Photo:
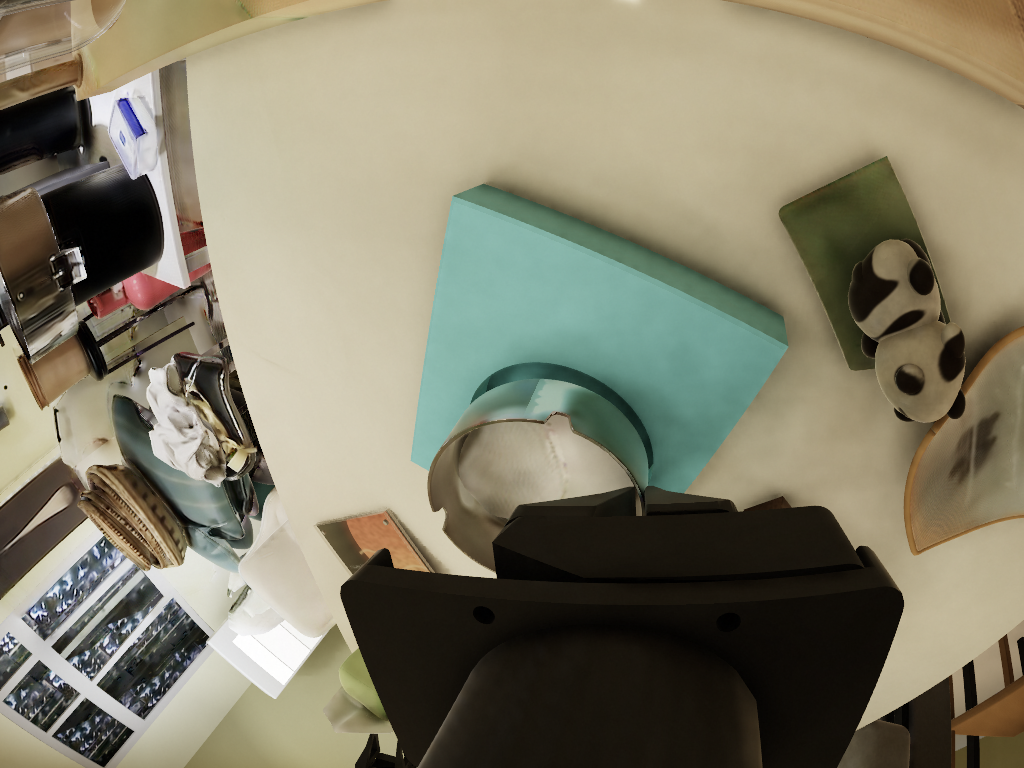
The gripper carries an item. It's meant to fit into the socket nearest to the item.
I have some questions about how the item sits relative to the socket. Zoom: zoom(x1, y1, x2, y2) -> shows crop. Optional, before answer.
zoom(360, 290, 720, 650)
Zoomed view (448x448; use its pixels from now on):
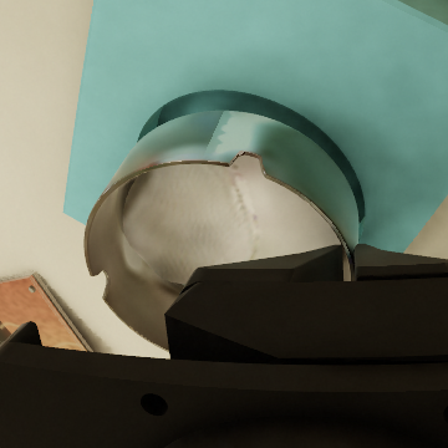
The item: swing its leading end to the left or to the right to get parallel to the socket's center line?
right
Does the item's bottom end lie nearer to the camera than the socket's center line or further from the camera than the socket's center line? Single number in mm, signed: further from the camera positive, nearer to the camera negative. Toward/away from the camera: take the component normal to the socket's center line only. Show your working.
Leading end at x=234, y=218, socket at x=243, y=197
Gap along the axis ≈ 10.2 mm
Pushed straight in, it lands at x=244, y=199
Its miss has a component of 0.9 px further from the camera
Scale that way ≈ 2.07 px/mm
Offset = 0.9 / 2.07 = 0.4 mm
Answer: +0.4
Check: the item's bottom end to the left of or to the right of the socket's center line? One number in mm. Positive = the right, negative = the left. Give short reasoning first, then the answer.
Leading end at x=234, y=218, socket at x=243, y=197
Gap along the axis ≈ 10.2 mm
Pushed straight in, it lands at x=244, y=199
Its miss has a component of 1.9 px to the right
Scale that way ≈ 2.92 px/mm
Offset = 1.9 / 2.92 = 0.7 mm
Answer: +0.7
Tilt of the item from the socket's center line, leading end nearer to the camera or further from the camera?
further
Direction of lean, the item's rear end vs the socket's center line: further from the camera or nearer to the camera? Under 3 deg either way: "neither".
nearer
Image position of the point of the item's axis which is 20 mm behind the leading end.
x=221, y=257
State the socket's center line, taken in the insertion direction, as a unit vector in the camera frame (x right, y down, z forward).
[0.41, -0.52, 0.75]
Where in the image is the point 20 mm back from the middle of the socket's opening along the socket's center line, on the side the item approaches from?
x=221, y=236
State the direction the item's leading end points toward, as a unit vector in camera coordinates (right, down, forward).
[0.25, -0.45, 0.86]
